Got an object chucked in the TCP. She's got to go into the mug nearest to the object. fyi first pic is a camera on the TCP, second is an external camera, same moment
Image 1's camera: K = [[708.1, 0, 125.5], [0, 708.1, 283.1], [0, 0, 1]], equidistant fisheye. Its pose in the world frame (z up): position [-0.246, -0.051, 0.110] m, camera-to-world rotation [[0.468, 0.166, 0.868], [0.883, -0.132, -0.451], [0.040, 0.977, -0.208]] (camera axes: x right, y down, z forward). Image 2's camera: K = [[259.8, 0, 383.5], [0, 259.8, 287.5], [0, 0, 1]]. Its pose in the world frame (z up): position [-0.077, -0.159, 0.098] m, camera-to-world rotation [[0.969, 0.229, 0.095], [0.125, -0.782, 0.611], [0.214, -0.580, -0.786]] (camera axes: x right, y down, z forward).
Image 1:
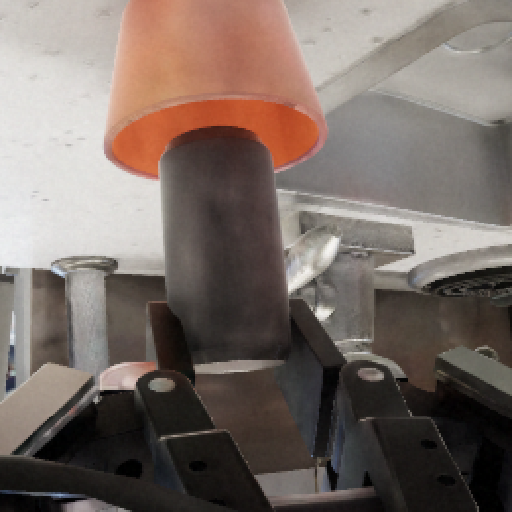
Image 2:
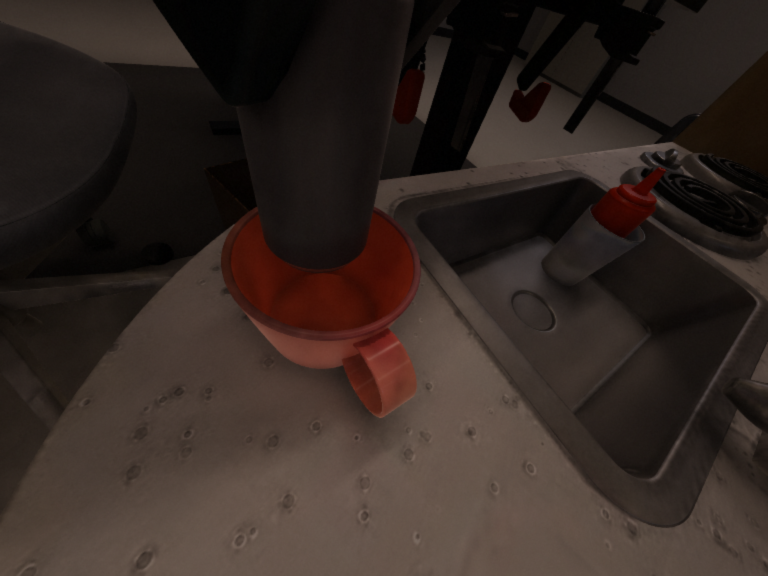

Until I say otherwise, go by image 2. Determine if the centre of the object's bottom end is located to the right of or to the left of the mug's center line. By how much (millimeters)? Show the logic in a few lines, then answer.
Leading end at (317, 242), mug at (330, 250)
Gap along the axis ≈ 1.4 mm
Pushed straight in, it lands at (317, 245)
Its miss has a component of 12.6 px to the left
Scale that way ≈ 3.45 px/mm
Offset = 12.6 / 3.45 = 3.7 mm
Final answer: 3.7 mm left

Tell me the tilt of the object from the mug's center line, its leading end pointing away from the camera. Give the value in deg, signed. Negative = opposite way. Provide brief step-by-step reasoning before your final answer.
Leading end at (317, 242)
30 mm back along its center line: (317, 134)
If it were straight, that would be at (319, 136)
The difference has a component of 1.9 px further from the camera
At about 2.35 px/mm, that's 1.9 / 2.35 = 0.8 mm
Its back end leans asin(0.8 / 30) = 2° that way, so its leading end points nearer to the camera
Final answer: -2

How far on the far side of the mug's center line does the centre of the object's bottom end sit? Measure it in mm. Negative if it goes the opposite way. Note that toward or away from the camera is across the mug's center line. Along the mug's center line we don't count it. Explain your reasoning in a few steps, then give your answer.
Image 2: leading end at (317, 242), mug at (330, 250)
Image 1: leading end at (213, 146), mug at (216, 146)
Let g be the gap along the axis, d the offset away from image 2's camera, and s the offset to the right in image 2
s ≈ -3.7 mm
In image 2 it looks 2.0 mm out along the axis: 0.69 g + 0.72 d + 0.02 s = 2.0
In image 1 it looks -0.2 mm out along the axis: 0.92 g - 0.21 d + 0.33 s = -0.2
Solving: g = 1.5 mm, d = 1.5 mm
Final answer: 1.5

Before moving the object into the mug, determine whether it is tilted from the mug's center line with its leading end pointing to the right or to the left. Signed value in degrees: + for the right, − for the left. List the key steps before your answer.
Leading end at (317, 242)
30 mm back along its center line: (317, 134)
If it were straight, that would be at (319, 136)
The difference has a component of 2.1 px to the left
At about 5.12 px/mm, that's 2.1 / 5.12 = 0.4 mm
Its back end leans asin(0.4 / 30) = 1° that way, so its leading end points to the right
Final answer: 1
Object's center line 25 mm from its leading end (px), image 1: (222, 242)
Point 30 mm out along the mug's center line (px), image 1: (225, 261)
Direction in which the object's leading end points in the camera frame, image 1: [-0.05, -0.97, 0.24]
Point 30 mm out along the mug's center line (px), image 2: (337, 150)
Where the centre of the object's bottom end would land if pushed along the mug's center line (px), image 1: (212, 141)
